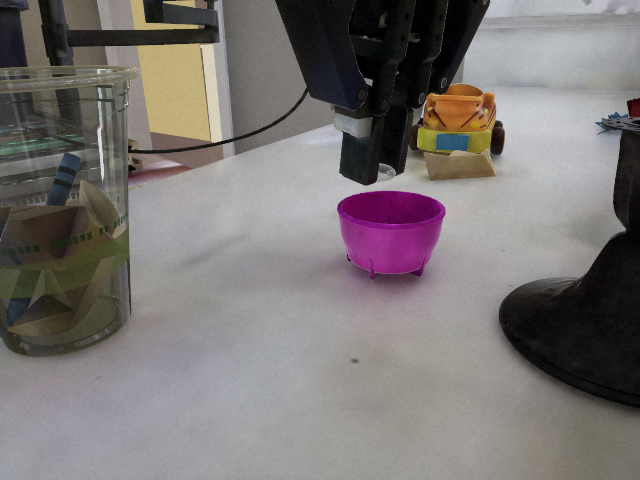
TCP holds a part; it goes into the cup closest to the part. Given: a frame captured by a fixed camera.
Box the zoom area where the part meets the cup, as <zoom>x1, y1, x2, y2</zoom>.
<zoom>280, 70, 490, 280</zoom>
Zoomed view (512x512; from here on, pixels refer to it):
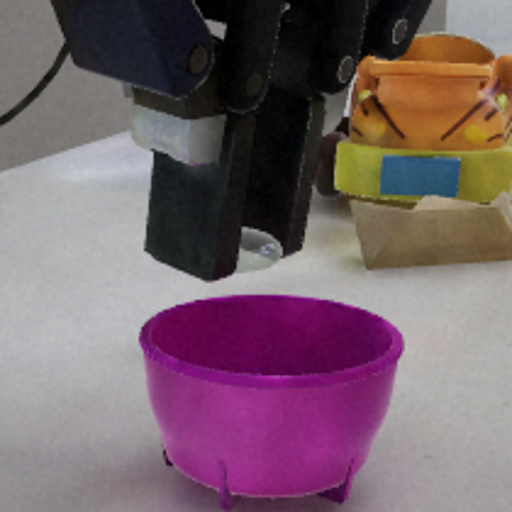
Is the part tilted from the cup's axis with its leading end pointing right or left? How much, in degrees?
left, 0.2°
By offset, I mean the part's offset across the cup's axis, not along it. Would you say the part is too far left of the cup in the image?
Yes
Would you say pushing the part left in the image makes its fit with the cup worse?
Yes
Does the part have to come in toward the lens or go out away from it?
in
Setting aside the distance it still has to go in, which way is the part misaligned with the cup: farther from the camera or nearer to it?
Farther
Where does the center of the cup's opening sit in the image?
[270, 331]
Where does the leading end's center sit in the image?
[235, 262]
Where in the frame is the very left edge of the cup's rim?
[149, 328]
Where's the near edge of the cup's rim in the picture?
[270, 374]
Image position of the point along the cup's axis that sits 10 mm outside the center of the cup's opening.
[271, 289]
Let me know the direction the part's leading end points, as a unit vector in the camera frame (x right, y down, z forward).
[0.01, 0.92, 0.39]
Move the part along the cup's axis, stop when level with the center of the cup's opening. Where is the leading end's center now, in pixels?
[233, 320]
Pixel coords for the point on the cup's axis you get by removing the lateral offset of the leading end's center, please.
[272, 271]
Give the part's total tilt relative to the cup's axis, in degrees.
0.4°
